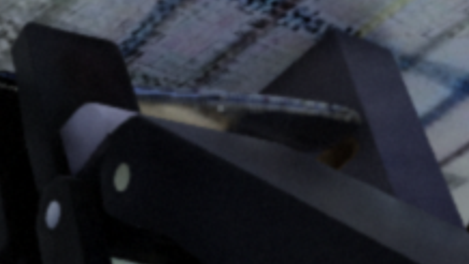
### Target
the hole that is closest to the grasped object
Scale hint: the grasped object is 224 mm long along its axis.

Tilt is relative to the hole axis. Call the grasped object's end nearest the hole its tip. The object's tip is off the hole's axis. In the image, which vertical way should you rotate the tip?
Down
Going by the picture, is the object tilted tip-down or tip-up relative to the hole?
tip-up
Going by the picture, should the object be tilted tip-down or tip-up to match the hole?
tip-down
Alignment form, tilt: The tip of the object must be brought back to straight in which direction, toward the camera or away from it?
The tip must be brought back 8.5° toward the camera.
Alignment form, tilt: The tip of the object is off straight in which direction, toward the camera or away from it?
The tip is off straight by 8.5° away from the camera.
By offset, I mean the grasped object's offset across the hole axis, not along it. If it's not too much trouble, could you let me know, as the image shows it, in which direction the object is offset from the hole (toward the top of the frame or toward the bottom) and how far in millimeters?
Toward the top of the frame, 10 mm
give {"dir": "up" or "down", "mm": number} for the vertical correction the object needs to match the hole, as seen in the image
{"dir": "down", "mm": 10}
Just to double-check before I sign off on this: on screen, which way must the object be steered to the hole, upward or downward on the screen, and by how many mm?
Downward, 10 mm
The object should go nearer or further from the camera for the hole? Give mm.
Further, 5 mm.
